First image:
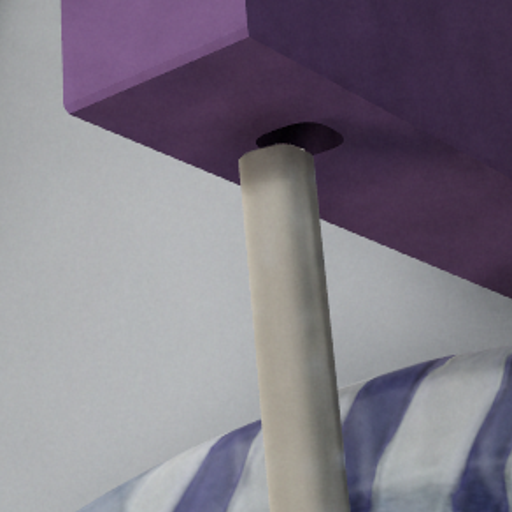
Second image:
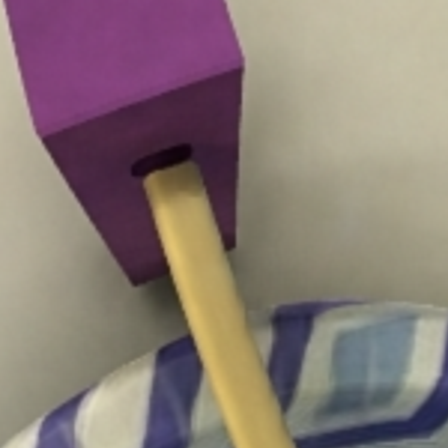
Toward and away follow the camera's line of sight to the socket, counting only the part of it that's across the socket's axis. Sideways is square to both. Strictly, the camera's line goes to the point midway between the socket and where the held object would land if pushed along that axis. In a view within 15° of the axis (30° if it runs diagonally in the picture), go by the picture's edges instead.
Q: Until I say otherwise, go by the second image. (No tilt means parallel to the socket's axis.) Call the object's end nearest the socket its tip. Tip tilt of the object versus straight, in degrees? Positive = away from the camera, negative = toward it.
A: -3.5°

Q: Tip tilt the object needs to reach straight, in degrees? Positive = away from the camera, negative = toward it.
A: +3.5°

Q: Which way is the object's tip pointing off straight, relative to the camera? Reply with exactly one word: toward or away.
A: toward

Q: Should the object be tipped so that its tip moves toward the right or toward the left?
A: Its tip should move toward the left.

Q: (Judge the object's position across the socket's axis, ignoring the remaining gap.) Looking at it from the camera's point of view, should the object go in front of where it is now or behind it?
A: behind

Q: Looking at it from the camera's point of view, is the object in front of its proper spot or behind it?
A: front
